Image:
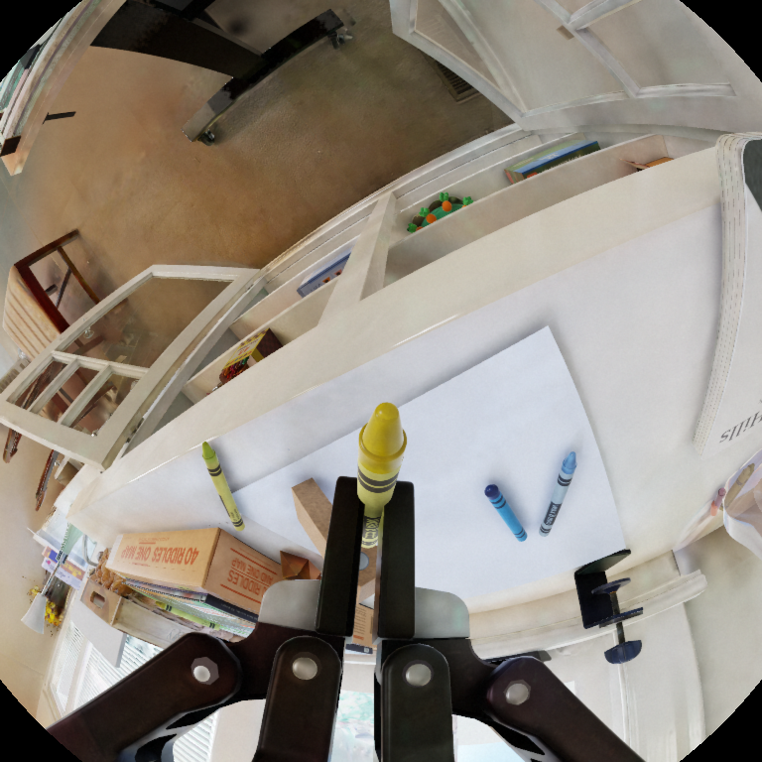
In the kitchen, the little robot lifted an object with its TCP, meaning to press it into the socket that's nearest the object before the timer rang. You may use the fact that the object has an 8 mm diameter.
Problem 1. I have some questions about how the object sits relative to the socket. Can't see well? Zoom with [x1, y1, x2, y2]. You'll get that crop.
[280, 490, 410, 620]
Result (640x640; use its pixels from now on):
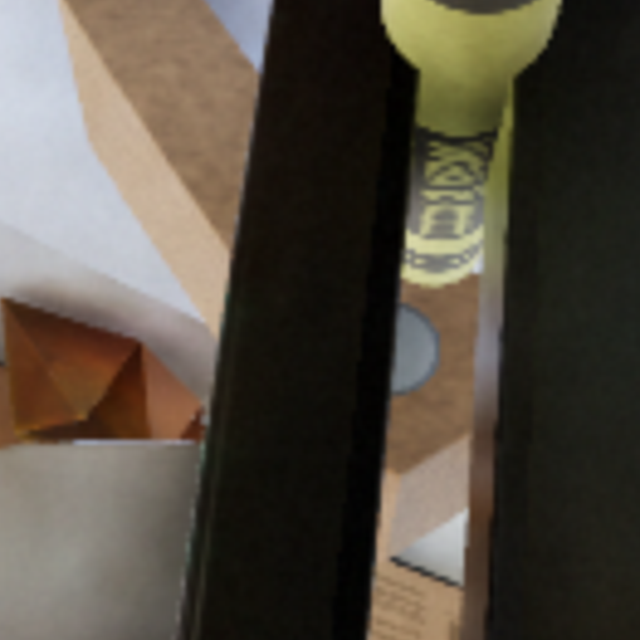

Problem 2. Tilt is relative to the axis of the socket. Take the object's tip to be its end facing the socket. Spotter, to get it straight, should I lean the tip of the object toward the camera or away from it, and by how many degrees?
Toward the camera, 13°

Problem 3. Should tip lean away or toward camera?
toward

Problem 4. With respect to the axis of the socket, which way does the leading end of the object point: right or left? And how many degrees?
0 deg
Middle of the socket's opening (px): (386, 348)
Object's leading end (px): (432, 238)
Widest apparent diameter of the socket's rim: 95 px
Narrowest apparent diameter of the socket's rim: 85 px
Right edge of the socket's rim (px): (434, 355)
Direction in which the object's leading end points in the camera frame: [-0.07, 0.62, 0.78]
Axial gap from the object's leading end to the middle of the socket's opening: 2.77 cm
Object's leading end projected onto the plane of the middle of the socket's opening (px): (412, 353)
